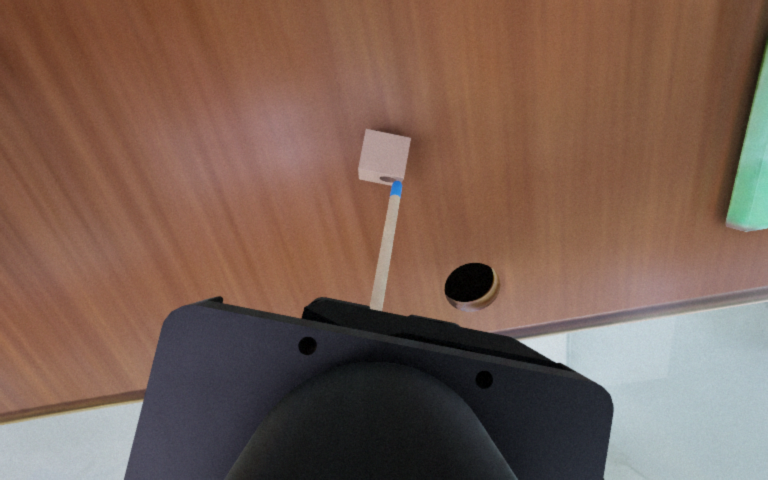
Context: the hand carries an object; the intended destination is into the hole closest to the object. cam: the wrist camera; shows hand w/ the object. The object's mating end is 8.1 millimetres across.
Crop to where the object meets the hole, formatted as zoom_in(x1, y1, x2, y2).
zoom_in(350, 150, 450, 250)
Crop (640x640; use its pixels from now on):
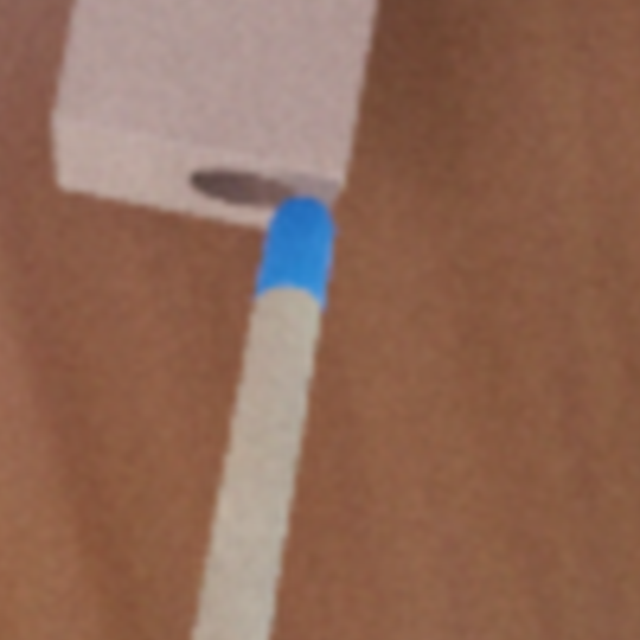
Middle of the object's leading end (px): (304, 213)
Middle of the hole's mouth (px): (243, 189)
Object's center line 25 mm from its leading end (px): (275, 379)
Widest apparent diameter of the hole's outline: 112 px
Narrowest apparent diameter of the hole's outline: 34 px
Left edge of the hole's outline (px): (187, 179)
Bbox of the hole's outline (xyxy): [188, 168, 298, 208]
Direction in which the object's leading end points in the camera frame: [0.15, -0.85, 0.50]
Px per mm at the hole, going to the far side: 2.6
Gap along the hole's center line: 1.5 mm
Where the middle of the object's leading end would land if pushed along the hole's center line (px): (306, 201)
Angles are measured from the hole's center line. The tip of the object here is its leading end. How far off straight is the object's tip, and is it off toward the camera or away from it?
24°, away from the camera
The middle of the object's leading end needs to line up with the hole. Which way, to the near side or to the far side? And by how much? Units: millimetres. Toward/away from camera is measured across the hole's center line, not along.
Unclear from this view: probably between 2.0 mm to the near side and 9.0 mm to the far side. A closer look or another angle would help.
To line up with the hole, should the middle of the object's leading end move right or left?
Left
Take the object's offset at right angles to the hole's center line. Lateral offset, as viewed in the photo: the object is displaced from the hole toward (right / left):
Right
